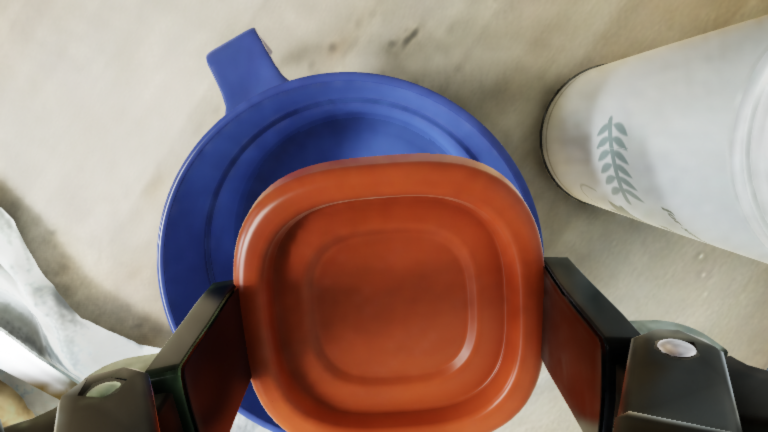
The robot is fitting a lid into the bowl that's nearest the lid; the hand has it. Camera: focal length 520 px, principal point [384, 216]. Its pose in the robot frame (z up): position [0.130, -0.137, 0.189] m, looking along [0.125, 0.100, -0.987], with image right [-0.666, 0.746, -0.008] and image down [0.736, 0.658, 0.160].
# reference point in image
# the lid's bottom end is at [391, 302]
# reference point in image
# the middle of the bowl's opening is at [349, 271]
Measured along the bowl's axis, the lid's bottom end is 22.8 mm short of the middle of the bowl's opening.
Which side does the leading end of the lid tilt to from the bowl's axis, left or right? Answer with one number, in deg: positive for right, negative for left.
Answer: -1
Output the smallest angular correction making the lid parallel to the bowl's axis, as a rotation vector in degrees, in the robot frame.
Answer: [3, -4, 0]
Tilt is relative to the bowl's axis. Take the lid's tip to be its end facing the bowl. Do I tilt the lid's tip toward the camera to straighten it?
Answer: No.
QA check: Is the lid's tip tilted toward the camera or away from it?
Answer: The tip is tilted 5° toward the camera.
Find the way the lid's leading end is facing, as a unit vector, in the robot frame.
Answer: [-0.06, -0.06, -1.00]
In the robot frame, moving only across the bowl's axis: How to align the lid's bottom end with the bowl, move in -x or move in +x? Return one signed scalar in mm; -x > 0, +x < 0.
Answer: -6.8
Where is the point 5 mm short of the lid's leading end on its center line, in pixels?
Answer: [391, 311]
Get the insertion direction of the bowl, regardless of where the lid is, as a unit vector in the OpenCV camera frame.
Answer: [0.01, -0.16, 0.99]
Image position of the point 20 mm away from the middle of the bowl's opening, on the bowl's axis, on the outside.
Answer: [343, 294]
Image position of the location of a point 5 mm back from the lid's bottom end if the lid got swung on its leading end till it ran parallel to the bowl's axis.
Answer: [391, 309]
